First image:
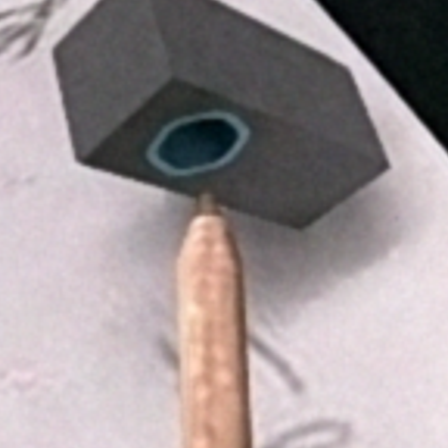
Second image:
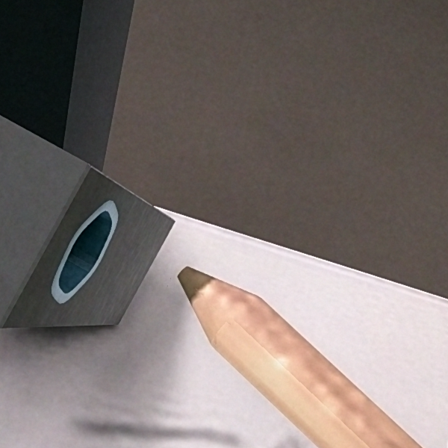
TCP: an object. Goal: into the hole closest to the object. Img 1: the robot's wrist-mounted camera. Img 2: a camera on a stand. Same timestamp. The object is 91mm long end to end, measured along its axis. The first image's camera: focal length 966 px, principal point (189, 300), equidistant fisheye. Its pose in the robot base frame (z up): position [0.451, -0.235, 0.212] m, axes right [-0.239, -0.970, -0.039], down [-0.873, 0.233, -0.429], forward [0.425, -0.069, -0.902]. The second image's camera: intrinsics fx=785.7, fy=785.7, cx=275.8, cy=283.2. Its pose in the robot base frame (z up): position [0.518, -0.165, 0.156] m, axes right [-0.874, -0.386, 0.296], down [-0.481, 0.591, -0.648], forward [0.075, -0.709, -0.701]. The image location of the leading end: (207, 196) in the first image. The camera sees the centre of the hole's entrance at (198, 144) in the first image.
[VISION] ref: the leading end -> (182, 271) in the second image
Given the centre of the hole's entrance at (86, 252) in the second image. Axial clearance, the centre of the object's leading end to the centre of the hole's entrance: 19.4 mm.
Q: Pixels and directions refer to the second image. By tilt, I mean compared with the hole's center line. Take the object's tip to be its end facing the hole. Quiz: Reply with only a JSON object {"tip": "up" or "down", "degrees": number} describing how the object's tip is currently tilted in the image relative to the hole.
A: {"tip": "up", "degrees": 14}
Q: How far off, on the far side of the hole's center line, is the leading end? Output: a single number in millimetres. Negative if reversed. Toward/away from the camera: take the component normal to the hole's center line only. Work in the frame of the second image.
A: -10.2
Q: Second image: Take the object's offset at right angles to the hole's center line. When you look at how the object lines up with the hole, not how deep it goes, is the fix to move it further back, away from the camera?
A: Yes
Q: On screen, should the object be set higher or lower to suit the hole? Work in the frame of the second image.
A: lower
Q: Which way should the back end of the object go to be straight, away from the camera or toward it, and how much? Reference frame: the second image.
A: Away from the camera, 3 degrees.
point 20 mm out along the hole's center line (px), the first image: (223, 226)
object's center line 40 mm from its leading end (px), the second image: (357, 435)
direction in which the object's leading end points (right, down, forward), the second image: [-0.73, -0.67, 0.14]
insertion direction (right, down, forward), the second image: [-0.87, -0.48, 0.08]
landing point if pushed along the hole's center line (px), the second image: (85, 217)
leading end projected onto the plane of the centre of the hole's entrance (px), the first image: (182, 115)
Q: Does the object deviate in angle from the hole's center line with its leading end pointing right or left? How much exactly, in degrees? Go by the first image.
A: right, 13 degrees
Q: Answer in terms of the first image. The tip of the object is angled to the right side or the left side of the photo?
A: It is angled to the right side.
